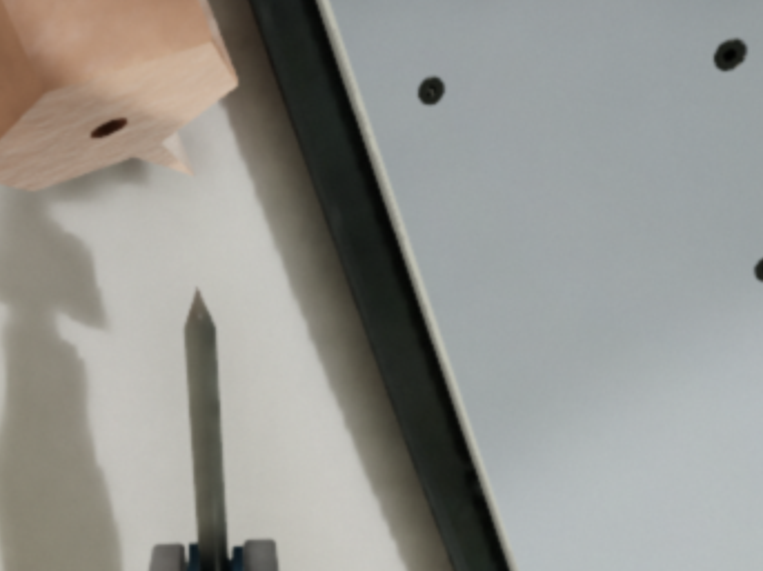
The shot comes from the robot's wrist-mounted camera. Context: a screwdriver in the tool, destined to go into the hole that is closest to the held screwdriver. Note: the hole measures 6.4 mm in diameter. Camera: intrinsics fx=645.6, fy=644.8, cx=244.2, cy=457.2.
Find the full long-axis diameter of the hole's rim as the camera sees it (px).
41 px
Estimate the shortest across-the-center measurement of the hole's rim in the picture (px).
13 px
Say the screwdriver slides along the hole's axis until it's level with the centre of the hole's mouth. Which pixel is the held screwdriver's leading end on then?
(128, 124)
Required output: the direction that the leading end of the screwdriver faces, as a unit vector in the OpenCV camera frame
[-0.04, -0.97, -0.23]
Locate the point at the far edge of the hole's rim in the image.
(111, 134)
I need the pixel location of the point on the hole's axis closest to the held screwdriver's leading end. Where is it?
(180, 293)
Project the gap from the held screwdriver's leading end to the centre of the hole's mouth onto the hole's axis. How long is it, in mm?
27.3 mm
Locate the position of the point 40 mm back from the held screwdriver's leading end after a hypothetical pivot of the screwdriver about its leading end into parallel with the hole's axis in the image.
(285, 493)
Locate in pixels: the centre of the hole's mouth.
(109, 128)
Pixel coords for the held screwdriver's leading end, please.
(197, 286)
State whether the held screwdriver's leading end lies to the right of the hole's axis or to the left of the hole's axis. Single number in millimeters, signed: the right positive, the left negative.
3.1
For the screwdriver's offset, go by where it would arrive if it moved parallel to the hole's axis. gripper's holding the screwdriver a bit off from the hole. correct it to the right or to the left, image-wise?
to the left
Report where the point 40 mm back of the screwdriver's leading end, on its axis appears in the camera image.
(209, 510)
